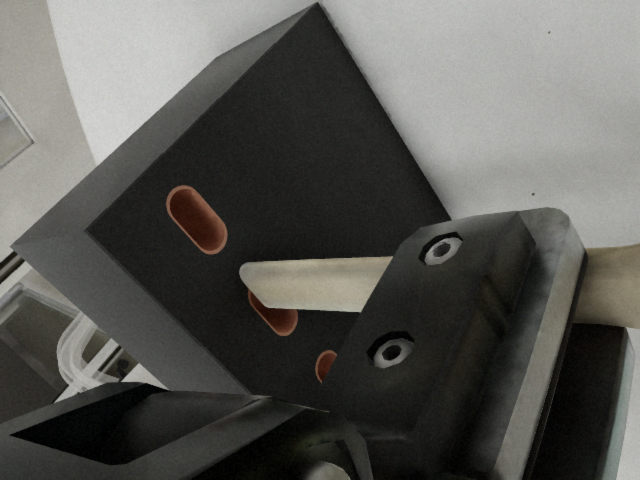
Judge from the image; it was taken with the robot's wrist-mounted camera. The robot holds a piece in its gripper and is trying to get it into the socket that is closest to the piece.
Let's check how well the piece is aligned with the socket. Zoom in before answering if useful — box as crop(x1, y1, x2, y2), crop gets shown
crop(160, 120, 410, 370)
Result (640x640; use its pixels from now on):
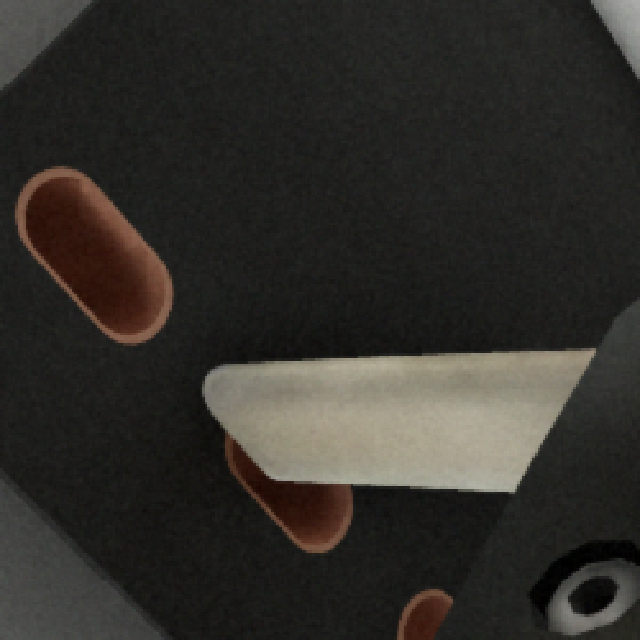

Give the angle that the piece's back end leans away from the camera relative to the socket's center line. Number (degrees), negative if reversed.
0

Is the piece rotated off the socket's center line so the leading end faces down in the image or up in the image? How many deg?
up, 1°

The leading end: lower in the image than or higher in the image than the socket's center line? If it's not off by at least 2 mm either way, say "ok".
higher

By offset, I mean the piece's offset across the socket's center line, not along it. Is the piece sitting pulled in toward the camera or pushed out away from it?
Pulled in toward the camera, 5.2 mm.

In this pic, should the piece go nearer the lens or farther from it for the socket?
Farther

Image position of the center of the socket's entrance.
[291, 475]

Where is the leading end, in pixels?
[247, 423]

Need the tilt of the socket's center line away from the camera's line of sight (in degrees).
38°

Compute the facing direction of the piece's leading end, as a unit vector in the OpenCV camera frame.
[-0.67, 0.05, 0.74]

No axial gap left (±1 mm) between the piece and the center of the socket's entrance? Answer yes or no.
yes

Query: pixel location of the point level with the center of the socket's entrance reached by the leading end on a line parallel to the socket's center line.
[246, 423]

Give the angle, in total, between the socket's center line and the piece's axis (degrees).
1°
